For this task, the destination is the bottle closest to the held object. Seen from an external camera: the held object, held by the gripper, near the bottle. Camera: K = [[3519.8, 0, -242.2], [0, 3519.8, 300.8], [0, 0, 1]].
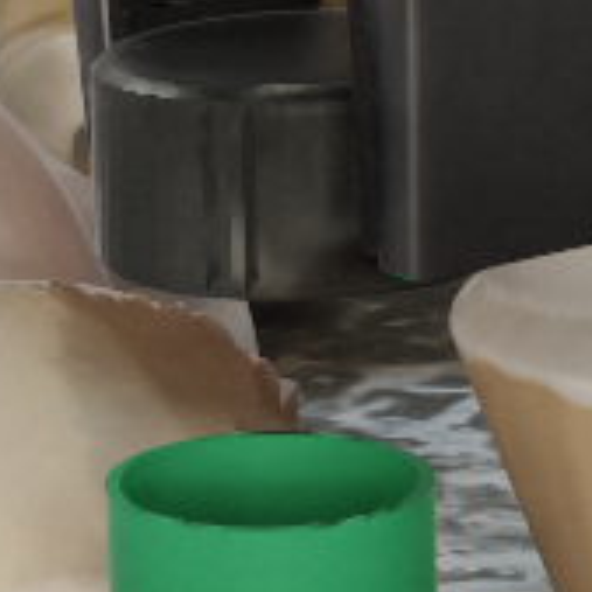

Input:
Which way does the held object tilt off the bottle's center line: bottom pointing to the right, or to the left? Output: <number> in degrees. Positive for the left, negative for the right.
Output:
0
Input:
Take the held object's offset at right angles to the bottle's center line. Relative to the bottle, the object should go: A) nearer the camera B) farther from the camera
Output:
A
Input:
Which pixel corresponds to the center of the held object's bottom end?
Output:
(305, 246)
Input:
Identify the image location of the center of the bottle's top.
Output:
(268, 479)
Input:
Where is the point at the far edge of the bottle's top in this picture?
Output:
(267, 430)
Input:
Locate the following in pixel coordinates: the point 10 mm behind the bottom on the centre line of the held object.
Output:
(301, 131)
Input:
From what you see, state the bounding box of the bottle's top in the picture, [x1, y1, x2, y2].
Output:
[104, 431, 435, 531]
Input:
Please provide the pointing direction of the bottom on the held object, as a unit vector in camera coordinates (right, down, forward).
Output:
[0.08, 0.96, 0.25]
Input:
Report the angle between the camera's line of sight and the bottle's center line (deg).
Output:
72
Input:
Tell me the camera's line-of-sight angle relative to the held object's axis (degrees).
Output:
76
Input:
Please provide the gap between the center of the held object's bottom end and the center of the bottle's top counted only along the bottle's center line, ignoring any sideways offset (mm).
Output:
19.4
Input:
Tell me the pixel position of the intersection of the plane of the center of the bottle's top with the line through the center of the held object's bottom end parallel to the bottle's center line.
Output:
(312, 463)
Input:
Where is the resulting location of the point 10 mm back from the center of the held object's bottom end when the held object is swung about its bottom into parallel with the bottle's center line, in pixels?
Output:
(302, 131)
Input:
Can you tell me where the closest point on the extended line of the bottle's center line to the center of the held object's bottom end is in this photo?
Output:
(261, 259)
